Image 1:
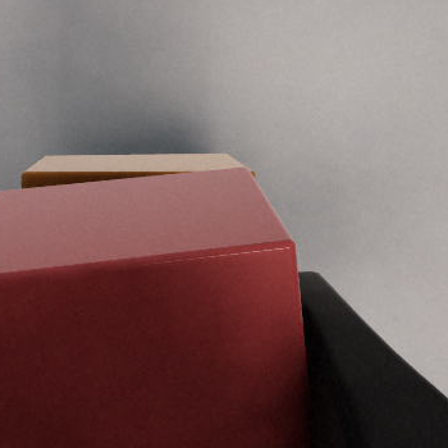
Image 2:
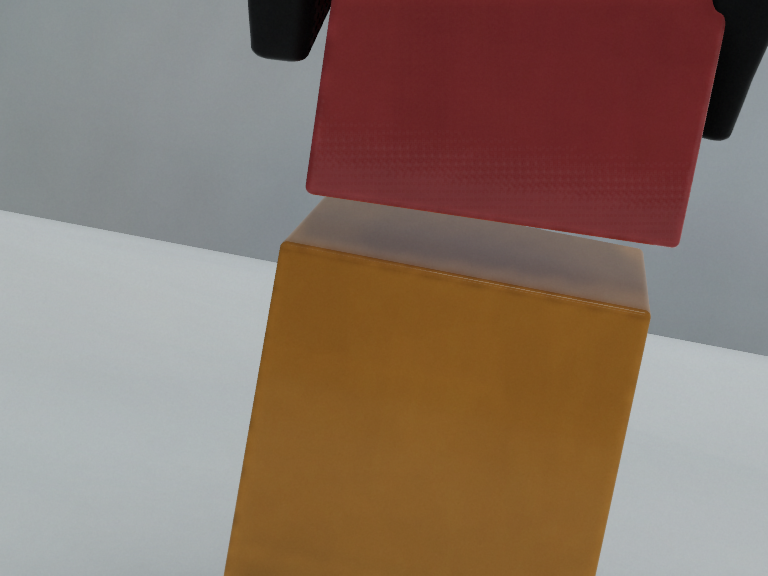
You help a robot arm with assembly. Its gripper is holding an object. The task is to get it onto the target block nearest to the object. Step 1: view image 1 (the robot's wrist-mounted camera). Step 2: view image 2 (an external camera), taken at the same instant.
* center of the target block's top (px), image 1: (138, 287)
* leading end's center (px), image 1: (136, 297)
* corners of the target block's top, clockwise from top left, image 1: (18, 171), (257, 169), (257, 402), (22, 404)
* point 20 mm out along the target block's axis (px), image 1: (140, 319)
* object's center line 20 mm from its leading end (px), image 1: (137, 350)
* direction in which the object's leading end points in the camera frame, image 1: [0.01, -0.18, 0.98]
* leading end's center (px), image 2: (486, 172)
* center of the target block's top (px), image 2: (476, 244)
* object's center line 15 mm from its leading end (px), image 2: (508, 45)
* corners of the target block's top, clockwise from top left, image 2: (327, 186), (646, 247), (654, 313), (278, 240)
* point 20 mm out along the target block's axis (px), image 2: (508, 73)
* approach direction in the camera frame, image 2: [-0.17, 0.96, 0.21]
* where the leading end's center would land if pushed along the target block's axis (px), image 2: (472, 243)
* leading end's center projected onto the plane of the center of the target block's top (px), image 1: (136, 285)
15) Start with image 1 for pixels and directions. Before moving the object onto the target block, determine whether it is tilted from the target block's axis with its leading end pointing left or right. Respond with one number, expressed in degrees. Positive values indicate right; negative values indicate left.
0
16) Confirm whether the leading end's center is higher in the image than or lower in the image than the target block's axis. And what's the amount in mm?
0 mm
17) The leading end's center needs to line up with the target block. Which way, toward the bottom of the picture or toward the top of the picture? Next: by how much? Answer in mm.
0 mm
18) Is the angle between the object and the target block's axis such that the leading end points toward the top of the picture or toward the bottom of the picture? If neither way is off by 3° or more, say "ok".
up
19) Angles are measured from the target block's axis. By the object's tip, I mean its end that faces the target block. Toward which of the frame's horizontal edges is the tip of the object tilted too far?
Toward the top edge
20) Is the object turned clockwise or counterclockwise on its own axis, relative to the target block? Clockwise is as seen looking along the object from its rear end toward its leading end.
counterclockwise
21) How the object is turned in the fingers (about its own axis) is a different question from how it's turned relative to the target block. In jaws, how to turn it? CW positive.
+8°
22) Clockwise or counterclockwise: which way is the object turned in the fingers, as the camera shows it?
counterclockwise
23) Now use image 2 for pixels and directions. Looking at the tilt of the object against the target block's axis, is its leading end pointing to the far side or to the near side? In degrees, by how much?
far side, 7°
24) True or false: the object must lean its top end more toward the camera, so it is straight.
False
